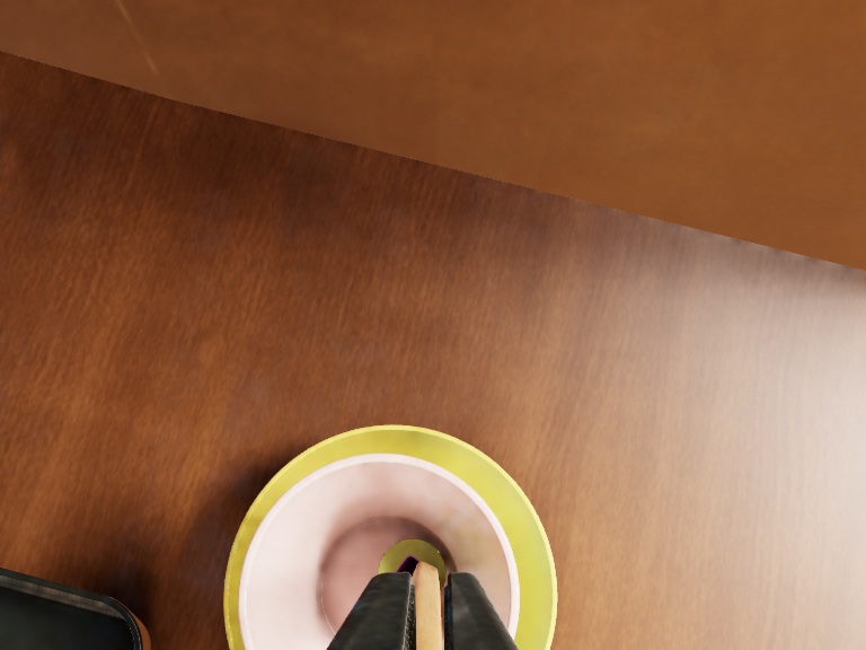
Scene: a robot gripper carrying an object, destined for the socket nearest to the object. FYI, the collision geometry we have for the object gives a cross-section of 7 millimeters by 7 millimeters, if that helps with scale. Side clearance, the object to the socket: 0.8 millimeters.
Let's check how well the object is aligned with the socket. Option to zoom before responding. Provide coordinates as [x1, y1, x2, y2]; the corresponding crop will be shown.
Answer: [370, 520, 490, 640]
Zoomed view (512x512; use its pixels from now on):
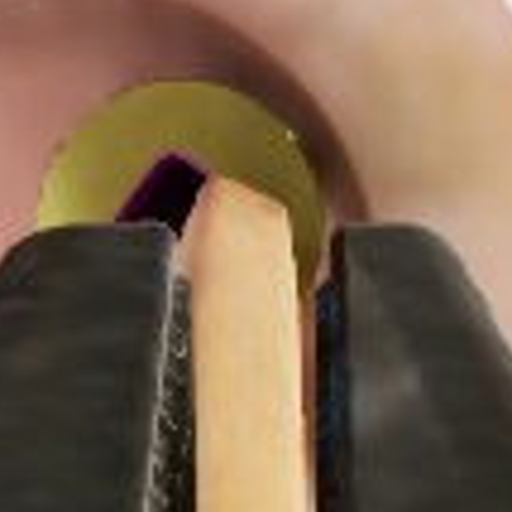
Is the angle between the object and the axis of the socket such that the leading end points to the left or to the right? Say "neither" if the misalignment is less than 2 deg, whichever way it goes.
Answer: neither
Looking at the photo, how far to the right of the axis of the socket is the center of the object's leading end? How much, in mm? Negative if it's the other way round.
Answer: 4.1
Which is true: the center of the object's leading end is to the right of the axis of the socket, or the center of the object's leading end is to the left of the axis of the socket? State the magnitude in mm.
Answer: Right, 4.1 mm
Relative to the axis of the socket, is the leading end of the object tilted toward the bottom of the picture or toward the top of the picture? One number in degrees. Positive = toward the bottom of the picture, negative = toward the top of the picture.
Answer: -4
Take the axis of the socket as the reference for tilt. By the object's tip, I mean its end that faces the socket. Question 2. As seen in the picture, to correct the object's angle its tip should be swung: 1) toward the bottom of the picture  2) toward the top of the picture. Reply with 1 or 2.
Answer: 1
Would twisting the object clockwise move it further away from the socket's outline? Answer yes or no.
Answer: No
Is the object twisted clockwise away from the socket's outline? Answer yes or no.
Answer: No
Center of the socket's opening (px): [178, 227]
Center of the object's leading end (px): [232, 231]
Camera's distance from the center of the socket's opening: 29.3 cm
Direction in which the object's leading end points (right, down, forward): [0.00, 0.22, 0.98]
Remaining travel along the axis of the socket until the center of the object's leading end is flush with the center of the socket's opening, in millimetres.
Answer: Can't tell exactly when looking along the axis: probably 0 to 12 mm. A side view would help.
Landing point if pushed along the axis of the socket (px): [232, 232]
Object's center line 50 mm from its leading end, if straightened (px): [233, 226]
